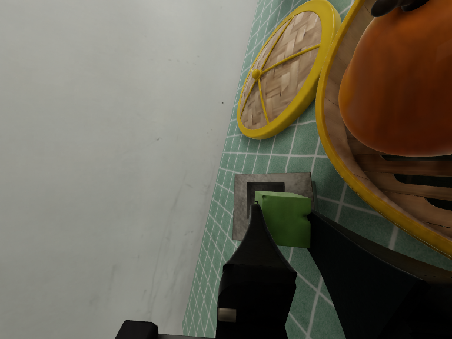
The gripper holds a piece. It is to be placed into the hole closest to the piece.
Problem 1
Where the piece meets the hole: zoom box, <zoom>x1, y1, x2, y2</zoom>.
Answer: <zoom>220, 150, 350, 280</zoom>
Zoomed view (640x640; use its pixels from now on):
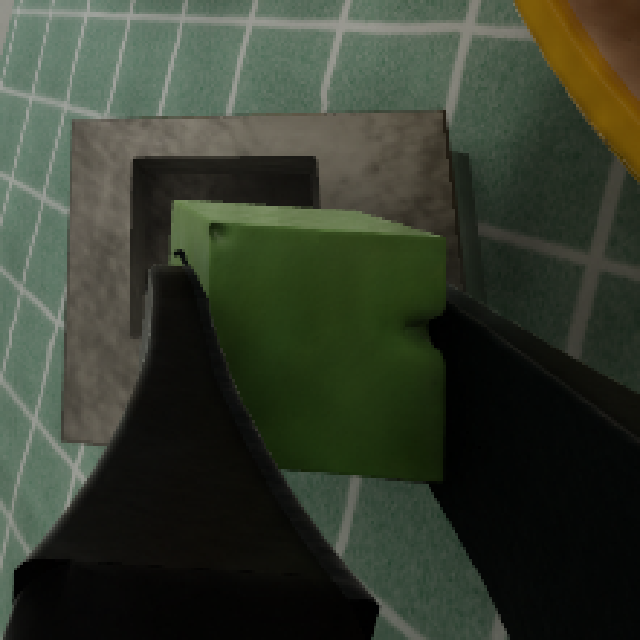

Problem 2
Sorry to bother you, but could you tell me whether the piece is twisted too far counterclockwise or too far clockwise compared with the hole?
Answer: Clockwise

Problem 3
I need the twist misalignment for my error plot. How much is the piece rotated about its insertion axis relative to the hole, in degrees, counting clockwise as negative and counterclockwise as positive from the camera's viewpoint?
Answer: -3°

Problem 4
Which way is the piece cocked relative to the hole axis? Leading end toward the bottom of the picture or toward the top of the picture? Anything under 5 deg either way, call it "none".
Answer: Up

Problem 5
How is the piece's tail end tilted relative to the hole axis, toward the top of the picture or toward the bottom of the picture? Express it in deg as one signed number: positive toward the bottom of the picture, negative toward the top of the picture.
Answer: 14

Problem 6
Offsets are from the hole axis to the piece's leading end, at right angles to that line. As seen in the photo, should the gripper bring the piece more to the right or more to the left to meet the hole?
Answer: It should bring it more to the left.

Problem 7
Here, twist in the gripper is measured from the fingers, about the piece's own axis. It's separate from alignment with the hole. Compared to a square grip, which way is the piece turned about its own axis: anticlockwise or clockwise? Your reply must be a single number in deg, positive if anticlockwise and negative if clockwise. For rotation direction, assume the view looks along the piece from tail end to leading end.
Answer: -1

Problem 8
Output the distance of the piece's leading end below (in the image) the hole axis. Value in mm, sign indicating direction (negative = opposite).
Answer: 9.8
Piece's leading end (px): [260, 298]
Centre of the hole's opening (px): [224, 248]
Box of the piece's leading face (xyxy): [161, 198, 357, 399]
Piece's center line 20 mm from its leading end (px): [300, 328]
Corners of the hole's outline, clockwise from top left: [131, 157], [319, 155], [331, 354], [129, 340]
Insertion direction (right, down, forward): [0.30, 0.28, 0.91]
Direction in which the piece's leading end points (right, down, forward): [0.01, 0.05, 1.00]

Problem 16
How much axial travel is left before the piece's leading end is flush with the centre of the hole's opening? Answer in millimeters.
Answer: Unclear from nearly end-on: probably 0 to 14 mm. A look from the side would help.
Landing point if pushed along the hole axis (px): [260, 299]
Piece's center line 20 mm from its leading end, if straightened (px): [260, 295]
